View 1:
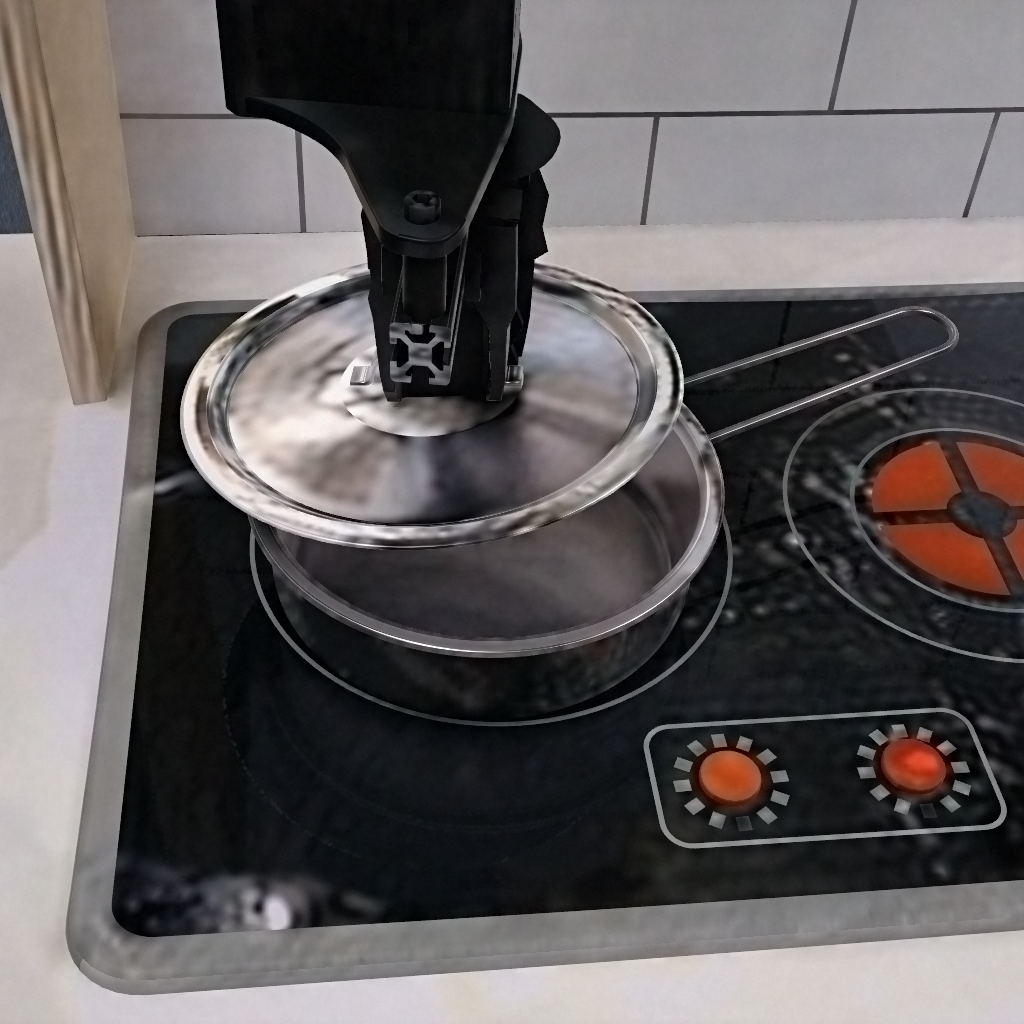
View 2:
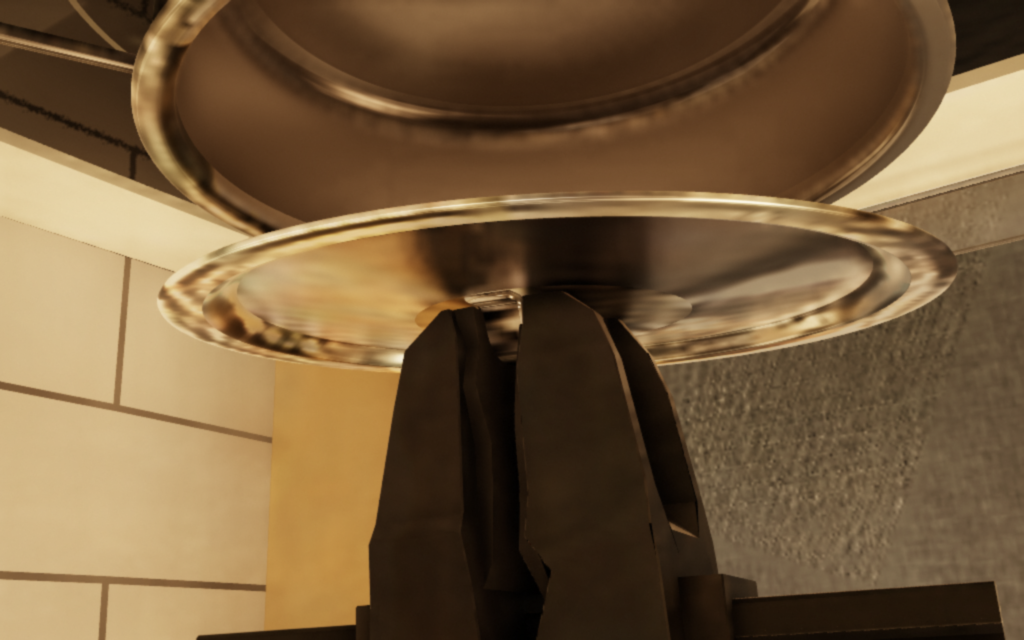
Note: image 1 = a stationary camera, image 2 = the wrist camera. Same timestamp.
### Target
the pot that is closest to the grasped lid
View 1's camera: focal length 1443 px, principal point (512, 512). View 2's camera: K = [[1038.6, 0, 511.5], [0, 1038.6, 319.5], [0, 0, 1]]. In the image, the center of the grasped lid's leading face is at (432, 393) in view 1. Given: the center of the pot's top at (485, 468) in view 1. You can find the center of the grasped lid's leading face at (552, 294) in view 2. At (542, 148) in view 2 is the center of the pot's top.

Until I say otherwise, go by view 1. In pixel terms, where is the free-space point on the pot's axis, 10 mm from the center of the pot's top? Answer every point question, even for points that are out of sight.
(487, 432)

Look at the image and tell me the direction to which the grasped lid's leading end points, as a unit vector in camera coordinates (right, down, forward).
[0.05, 0.76, 0.65]

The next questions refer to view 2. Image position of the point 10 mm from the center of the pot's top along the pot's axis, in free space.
(547, 221)

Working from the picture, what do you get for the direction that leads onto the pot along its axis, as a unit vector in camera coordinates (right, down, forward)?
[-0.05, -0.95, 0.31]

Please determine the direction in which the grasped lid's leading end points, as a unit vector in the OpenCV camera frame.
[-0.03, -0.98, 0.20]

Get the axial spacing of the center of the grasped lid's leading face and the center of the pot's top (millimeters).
15

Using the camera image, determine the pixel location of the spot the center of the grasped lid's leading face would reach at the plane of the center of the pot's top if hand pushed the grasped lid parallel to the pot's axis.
(545, 190)

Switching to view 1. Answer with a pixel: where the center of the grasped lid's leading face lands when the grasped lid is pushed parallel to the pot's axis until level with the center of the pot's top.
(432, 450)

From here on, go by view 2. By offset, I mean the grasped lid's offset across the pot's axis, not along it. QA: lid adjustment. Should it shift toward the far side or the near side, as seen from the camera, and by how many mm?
Near side, 12 mm

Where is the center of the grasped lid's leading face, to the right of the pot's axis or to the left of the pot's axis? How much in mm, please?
0 mm

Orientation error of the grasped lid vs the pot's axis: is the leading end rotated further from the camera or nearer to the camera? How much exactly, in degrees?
6 degrees nearer

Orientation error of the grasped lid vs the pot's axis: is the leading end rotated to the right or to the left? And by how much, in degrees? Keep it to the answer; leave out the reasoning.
1 degree right

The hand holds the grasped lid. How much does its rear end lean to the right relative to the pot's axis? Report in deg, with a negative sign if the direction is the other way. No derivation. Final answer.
-1

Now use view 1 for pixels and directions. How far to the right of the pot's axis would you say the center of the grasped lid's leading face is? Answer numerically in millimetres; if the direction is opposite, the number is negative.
-11

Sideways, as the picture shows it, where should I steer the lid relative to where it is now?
Further right

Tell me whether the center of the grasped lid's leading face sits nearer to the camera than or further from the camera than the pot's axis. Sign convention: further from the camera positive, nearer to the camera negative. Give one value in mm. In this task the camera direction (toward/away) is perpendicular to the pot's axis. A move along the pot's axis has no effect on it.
5

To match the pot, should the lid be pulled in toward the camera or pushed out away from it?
Pulled in

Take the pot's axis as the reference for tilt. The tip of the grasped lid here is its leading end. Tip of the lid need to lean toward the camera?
No

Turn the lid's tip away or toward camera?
away
